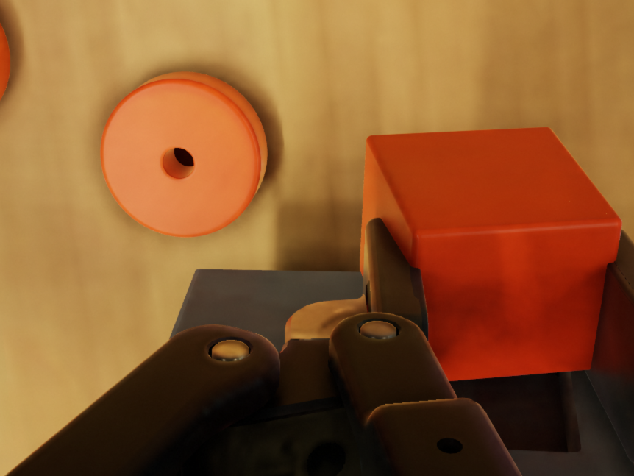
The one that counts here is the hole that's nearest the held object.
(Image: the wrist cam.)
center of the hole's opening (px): (466, 373)
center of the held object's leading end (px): (471, 316)
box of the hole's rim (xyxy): [355, 308, 585, 452]
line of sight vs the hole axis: 49.8°
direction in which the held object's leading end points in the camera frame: [-0.02, 0.90, 0.43]
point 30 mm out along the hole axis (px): (468, 226)
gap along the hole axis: 9.3 mm
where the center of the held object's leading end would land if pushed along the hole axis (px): (471, 358)
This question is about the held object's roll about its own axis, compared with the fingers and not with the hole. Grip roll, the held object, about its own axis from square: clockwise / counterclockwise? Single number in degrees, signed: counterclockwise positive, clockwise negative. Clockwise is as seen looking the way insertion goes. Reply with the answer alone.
9.3
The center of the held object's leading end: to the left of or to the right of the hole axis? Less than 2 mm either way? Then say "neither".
neither
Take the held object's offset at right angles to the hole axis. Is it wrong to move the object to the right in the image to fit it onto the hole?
Yes
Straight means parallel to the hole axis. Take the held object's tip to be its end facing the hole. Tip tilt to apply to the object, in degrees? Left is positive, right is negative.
-4.5°
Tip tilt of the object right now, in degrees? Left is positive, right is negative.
+4.5°
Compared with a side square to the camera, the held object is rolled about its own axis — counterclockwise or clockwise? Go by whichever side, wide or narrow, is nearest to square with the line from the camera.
counterclockwise
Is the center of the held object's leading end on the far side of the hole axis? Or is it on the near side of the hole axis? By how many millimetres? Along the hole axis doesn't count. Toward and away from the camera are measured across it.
far side, 3.9 mm
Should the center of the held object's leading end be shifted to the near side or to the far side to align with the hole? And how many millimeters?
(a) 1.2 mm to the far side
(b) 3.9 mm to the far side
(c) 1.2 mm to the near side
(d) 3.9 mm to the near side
d
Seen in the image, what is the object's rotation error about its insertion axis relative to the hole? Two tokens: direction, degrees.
anticlockwise 15.2
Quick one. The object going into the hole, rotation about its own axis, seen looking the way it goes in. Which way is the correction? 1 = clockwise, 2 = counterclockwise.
1
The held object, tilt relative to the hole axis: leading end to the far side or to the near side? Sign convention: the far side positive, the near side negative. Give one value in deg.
-1.0
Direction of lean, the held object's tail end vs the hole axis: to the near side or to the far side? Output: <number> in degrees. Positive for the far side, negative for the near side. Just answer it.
1.0
